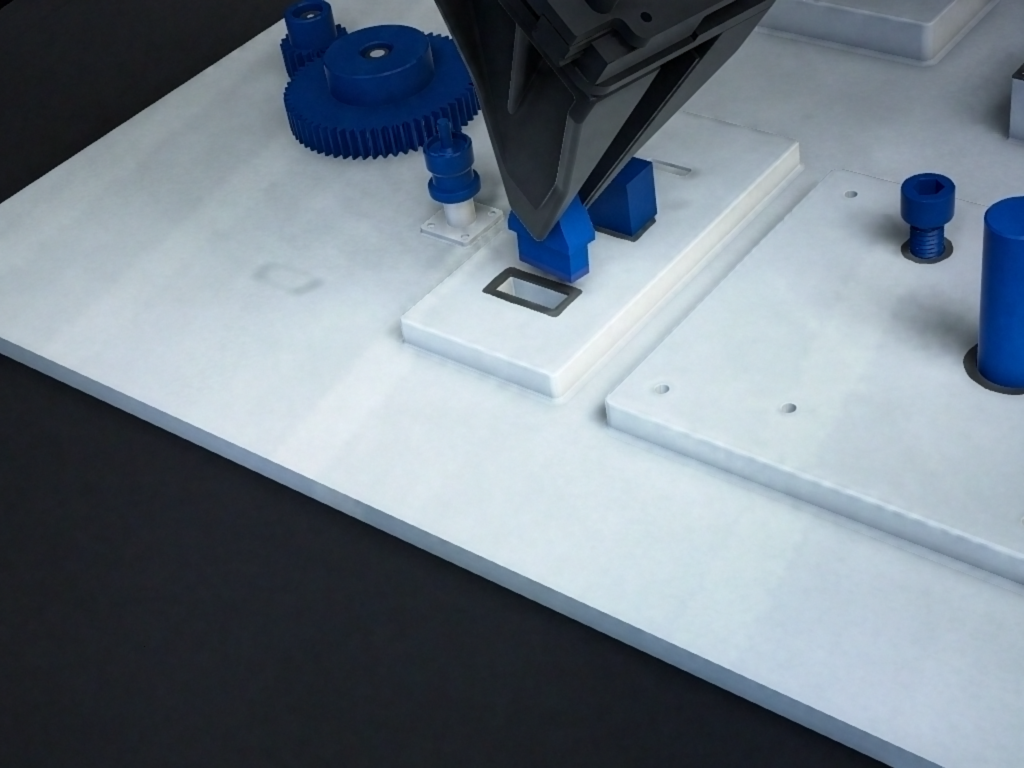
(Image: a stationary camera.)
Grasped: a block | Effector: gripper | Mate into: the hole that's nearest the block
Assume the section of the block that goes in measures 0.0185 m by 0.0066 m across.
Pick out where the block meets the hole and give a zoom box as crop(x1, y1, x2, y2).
crop(450, 140, 700, 390)
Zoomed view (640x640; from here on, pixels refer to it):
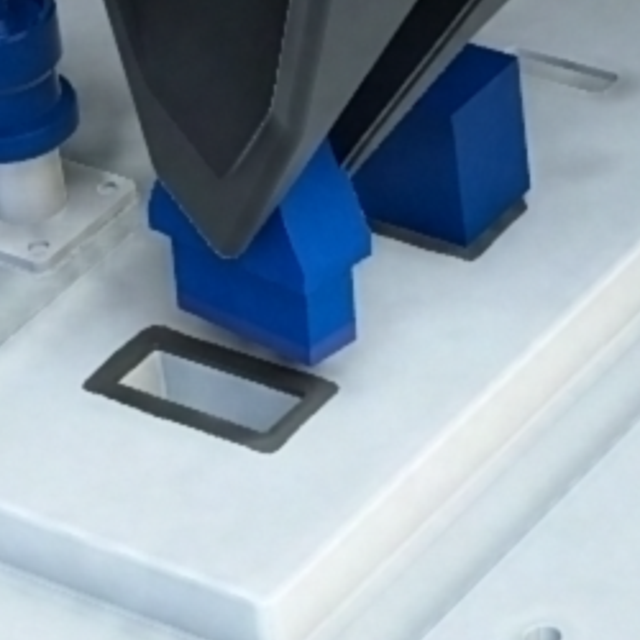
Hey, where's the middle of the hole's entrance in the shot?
[208, 386]
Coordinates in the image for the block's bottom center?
[266, 323]
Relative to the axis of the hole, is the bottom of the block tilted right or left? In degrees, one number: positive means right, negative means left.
-3
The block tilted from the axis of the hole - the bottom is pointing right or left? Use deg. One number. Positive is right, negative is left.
-3
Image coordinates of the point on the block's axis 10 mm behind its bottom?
[259, 236]
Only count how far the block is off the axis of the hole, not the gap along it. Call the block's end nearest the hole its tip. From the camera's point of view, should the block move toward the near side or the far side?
Toward the near side.
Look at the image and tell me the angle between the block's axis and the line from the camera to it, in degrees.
58 deg
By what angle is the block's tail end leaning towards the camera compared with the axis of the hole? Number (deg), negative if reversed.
-3
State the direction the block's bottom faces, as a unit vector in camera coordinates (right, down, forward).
[0.09, 0.81, 0.58]
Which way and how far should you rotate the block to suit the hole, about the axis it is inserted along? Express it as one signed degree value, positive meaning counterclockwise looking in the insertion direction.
+7°
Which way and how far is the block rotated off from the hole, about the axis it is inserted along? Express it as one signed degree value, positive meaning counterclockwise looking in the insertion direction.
-7°
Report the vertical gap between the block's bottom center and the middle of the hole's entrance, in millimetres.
5.3 mm
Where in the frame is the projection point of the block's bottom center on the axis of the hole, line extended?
[201, 344]
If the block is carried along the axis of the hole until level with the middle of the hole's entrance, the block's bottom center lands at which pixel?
[272, 365]
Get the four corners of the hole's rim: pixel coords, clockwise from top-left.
[109, 380], [154, 341], [309, 393], [264, 434]
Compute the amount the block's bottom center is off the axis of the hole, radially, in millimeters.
6.9 mm
